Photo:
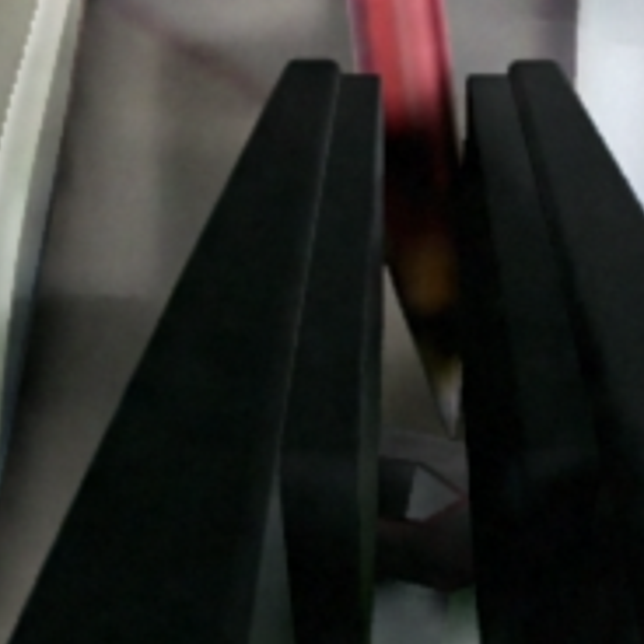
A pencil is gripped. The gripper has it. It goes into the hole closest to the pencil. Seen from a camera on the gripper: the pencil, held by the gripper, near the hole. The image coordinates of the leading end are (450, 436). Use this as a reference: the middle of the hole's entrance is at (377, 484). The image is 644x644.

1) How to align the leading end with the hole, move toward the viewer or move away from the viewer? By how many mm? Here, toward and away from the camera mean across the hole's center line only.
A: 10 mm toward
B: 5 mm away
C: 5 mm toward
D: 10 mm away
A
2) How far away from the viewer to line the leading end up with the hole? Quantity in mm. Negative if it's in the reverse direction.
-10
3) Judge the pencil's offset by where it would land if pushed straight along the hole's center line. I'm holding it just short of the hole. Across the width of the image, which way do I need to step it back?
To the left.
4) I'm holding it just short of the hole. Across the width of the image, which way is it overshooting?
To the right.
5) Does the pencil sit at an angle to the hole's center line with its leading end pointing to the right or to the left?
Right
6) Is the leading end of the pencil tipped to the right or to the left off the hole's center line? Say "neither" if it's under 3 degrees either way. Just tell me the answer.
Right
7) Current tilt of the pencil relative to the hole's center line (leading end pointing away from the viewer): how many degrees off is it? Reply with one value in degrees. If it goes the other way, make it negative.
6
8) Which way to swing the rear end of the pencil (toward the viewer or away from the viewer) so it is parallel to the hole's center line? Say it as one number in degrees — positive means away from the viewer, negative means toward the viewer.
6
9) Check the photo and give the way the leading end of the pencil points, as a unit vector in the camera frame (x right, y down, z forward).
[0.13, 0.99, 0.04]
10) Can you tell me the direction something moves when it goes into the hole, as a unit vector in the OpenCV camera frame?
[-0.18, 0.98, -0.02]
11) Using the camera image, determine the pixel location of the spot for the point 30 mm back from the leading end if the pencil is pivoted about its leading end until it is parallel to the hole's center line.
(520, 71)
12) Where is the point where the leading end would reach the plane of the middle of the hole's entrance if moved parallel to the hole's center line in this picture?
(446, 454)
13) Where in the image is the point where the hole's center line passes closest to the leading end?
(381, 464)
